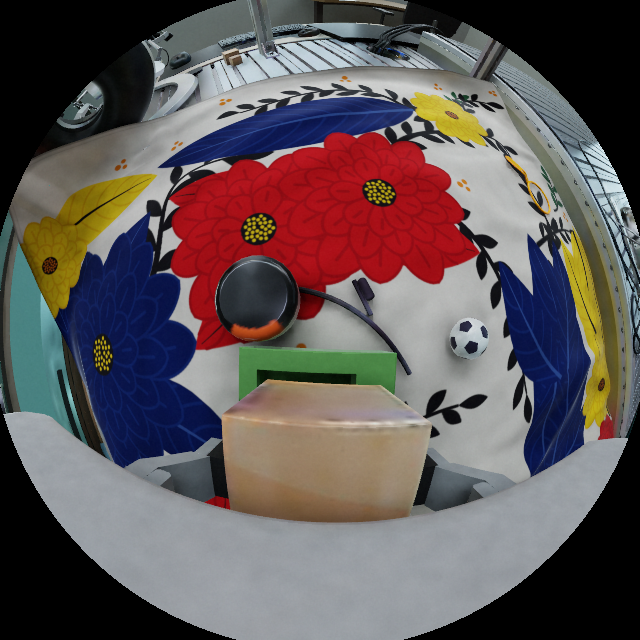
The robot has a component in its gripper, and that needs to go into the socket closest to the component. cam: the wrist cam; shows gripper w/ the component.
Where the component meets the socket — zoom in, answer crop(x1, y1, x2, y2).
crop(210, 310, 440, 540)
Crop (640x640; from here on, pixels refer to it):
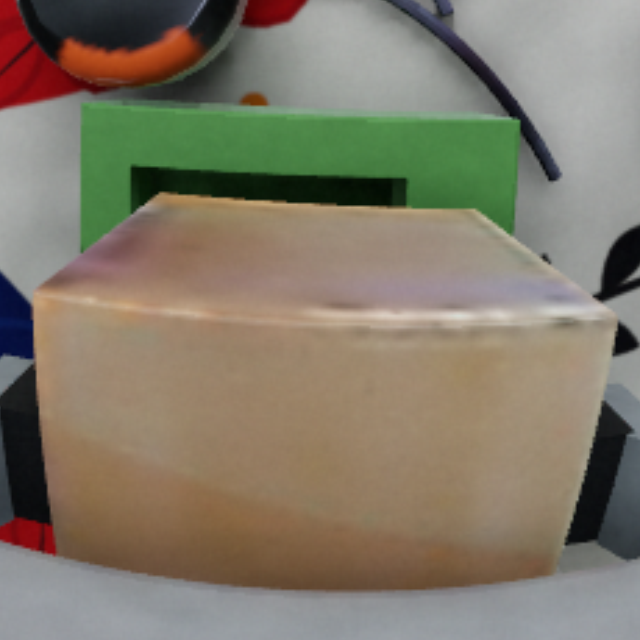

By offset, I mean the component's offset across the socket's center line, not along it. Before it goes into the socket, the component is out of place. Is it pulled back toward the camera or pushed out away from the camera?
Pulled back

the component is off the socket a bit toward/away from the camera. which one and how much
toward, 1.1 mm

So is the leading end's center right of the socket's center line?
Yes

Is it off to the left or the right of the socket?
right

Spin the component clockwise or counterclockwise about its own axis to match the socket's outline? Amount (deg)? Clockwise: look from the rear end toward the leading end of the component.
1.1° counterclockwise

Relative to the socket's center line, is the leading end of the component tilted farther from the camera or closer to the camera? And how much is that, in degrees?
0.3° closer

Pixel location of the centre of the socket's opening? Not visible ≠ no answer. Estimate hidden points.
[263, 306]

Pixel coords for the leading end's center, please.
[309, 351]

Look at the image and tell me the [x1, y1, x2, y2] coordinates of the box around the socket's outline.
[130, 165, 408, 422]

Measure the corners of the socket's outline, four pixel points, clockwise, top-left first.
[130, 165], [408, 177], [389, 422], [134, 409]

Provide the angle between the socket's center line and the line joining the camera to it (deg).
20.6

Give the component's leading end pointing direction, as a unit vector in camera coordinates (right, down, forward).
[0.00, 0.08, 1.00]

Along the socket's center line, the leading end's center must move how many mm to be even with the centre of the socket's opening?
26.9 mm

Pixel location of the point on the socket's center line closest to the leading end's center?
[256, 353]

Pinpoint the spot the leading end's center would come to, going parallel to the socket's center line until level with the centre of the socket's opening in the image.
[307, 304]

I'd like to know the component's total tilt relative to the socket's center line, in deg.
0.6

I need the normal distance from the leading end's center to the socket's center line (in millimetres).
10.0
